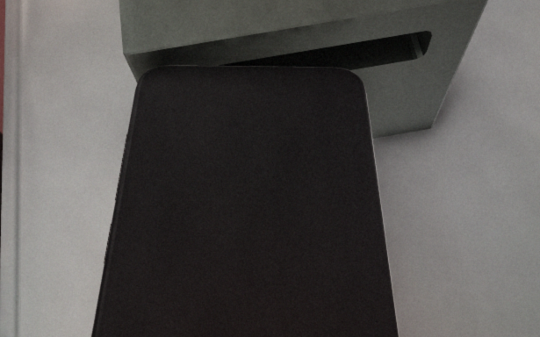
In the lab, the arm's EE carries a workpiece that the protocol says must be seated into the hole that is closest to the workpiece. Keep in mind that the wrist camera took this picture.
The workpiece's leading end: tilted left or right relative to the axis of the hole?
right
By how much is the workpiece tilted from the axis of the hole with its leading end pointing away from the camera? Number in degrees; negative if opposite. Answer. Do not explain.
+14
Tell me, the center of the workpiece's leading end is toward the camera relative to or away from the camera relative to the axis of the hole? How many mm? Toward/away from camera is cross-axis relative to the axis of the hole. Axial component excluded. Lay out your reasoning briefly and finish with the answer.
Leading end at (250, 74), hole at (317, 62)
Gap along the axis ≈ 6.8 mm
Pushed straight in, it lands at (247, 58)
Its miss has a component of 19.4 px toward the camera
Scale that way ≈ 1.59 px/mm
Offset = 19.4 / 1.59 = 12.2 mm
Answer: toward, 12.2 mm
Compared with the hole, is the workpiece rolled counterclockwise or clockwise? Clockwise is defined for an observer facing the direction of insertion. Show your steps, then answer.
Across its leading end, its midline runs from (154, 74) to (347, 75)
Matched to the hole, that would run from (155, 80) to (347, 69)
So it's rolled about 5° clockwise
Answer: clockwise
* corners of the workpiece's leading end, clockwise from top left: (151, 62), (349, 64), (345, 86), (156, 85)
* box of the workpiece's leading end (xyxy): [151, 62, 349, 86]
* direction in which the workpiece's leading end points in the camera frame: [-0.01, -0.80, 0.59]
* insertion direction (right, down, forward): [-0.16, -0.90, 0.40]
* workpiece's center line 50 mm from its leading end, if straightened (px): (275, 214)
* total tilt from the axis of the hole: 15 degrees
